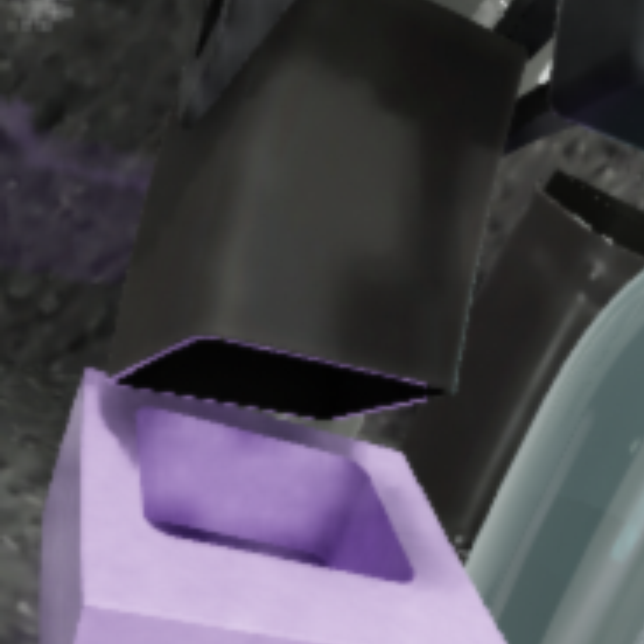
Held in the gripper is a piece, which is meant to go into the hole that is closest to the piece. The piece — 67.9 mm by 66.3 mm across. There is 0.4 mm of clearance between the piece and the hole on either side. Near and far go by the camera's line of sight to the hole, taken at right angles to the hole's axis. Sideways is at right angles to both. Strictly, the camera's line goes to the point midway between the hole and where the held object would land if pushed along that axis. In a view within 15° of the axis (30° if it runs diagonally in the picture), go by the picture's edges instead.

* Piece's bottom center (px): (272, 384)
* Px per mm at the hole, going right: 3.9
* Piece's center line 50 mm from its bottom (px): (317, 175)
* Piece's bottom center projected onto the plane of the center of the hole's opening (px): (234, 484)
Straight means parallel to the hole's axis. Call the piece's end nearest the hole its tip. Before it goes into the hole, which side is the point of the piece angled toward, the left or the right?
It's angled toward the right.
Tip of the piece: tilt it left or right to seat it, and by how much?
Left by 15°
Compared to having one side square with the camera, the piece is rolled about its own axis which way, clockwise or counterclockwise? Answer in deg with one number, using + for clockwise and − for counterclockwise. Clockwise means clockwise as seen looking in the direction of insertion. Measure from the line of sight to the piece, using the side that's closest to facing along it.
-25
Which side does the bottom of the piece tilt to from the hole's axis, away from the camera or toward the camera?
Toward
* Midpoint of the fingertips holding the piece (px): (310, 146)
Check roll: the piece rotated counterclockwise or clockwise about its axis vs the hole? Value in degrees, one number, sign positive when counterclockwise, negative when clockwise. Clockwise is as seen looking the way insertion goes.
+10
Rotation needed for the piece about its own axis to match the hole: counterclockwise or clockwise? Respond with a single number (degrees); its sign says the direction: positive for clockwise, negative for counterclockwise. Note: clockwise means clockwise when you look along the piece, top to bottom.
+10
